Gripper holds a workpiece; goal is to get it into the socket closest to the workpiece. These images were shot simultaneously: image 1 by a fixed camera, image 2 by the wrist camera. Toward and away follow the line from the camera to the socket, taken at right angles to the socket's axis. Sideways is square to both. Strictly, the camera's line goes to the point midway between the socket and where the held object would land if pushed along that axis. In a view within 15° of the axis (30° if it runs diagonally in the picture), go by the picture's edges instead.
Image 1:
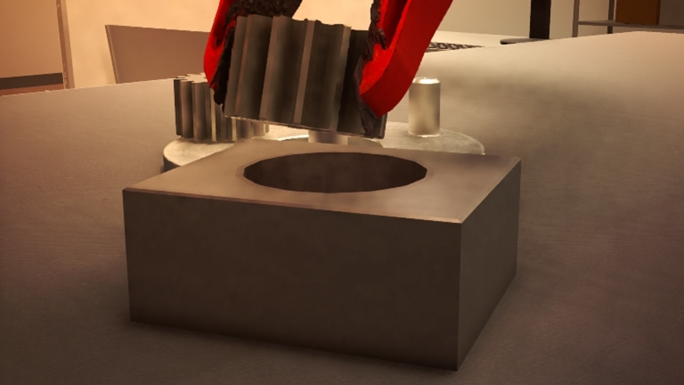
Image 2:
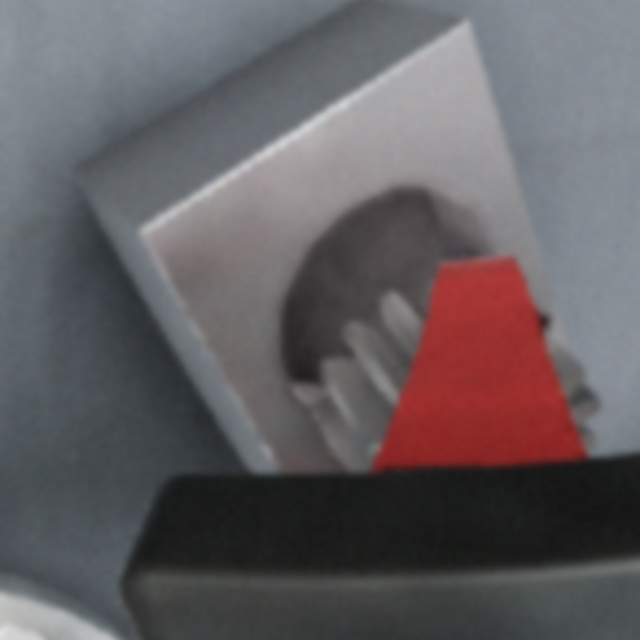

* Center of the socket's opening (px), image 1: (335, 170)
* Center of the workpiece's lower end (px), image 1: (303, 127)
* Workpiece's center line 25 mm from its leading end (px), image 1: (317, 32)
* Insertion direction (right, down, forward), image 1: [0.00, 0.97, 0.24]
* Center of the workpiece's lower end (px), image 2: (425, 380)
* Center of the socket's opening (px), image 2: (392, 307)
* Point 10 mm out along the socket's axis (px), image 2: (425, 328)
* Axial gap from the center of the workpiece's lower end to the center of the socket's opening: 9.8 mm
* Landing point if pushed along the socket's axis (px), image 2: (393, 357)
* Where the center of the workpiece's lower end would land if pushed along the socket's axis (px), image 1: (303, 164)
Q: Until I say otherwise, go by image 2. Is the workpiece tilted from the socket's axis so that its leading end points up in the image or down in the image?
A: Up
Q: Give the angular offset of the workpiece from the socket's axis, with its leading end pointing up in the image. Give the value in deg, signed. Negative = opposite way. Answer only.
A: 11
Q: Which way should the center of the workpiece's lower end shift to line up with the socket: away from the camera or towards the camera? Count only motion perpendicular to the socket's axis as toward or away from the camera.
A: Towards
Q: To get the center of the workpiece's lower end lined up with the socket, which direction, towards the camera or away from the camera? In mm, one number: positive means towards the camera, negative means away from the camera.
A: 7.8
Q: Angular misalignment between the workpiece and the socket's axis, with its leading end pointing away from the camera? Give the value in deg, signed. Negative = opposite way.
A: 9
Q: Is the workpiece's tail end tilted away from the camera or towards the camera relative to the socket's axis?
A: Towards
